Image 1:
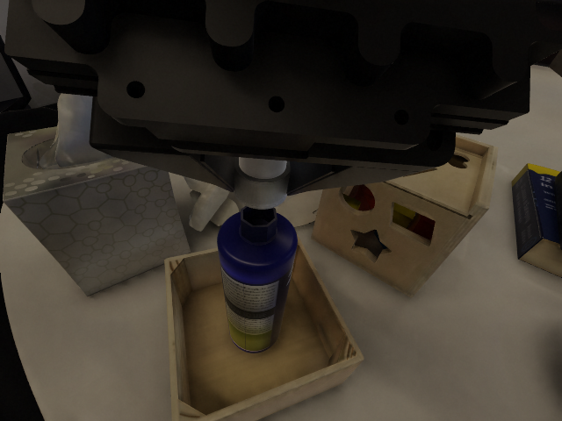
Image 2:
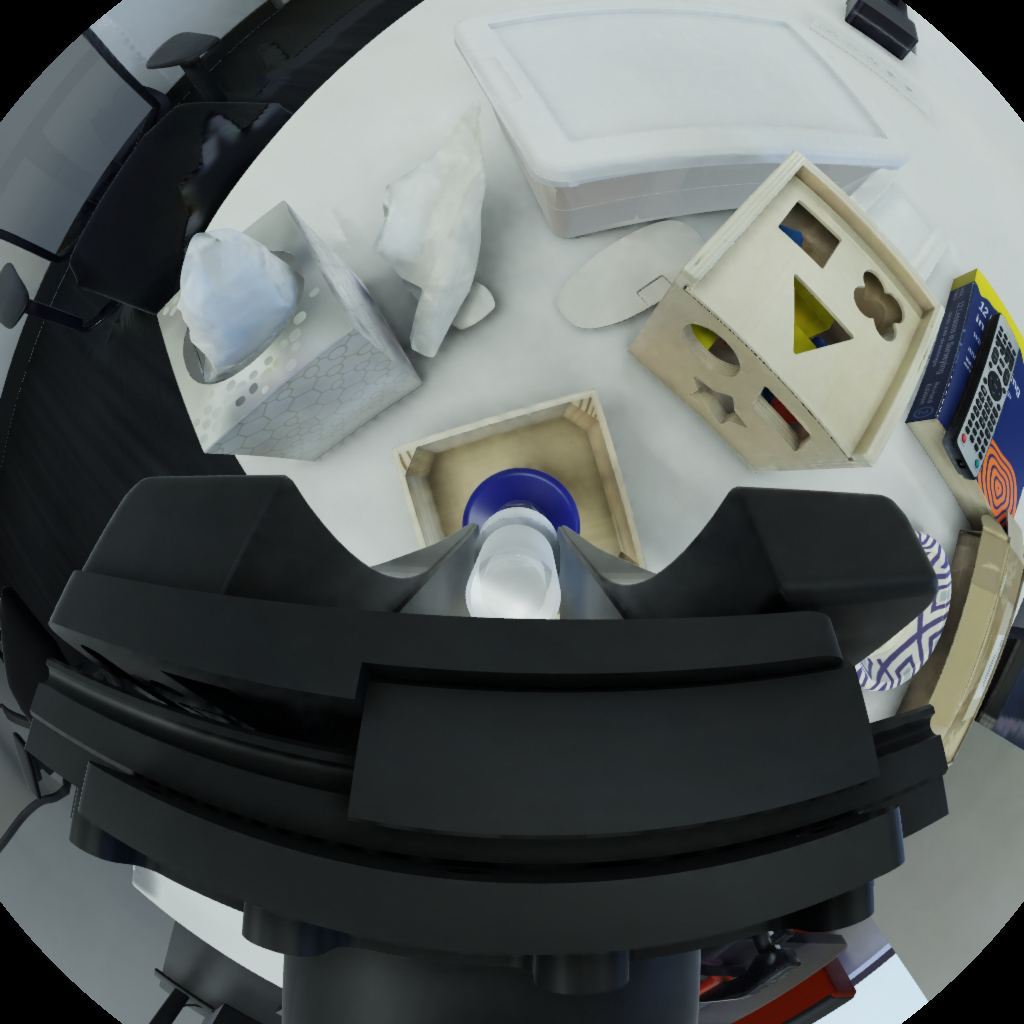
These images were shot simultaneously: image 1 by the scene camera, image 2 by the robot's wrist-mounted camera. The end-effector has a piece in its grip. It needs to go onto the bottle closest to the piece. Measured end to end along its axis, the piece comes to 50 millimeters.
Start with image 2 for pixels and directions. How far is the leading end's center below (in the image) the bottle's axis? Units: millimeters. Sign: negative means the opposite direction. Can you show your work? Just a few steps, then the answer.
Leading end at (517, 548), bottle at (518, 532)
Gap along the axis ≈ 20.0 mm
Pushed straight on, it lands at (520, 540)
Its miss has a component of 7.6 px down in the image
Scale that way ≈ 2.62 px/mm
Offset = 7.6 / 2.62 = 2.9 mm
So: 2.9
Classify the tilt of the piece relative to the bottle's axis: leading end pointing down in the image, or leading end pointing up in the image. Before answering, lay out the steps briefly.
Leading end at (517, 548)
50 mm back along its center line: (512, 598)
If it were straight, that would be at (508, 580)
The difference has a component of 18.3 px down in the image
At about 4.32 px/mm, that's 18.3 / 4.32 = 4.2 mm
Its tail end leans asin(4.2 / 50) = 5° that way, so its leading end points up in the image
So: Up
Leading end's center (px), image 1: (260, 189)
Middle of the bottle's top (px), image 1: (258, 213)
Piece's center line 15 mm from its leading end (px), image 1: (262, 166)
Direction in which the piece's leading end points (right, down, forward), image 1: [-0.11, 0.67, 0.73]
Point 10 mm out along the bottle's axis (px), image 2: (517, 535)
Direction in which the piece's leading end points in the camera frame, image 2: [0.04, -0.15, 0.99]
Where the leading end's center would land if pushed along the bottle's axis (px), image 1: (259, 217)
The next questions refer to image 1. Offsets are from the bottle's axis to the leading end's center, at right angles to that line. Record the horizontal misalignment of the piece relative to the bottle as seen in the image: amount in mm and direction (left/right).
0.6 mm right
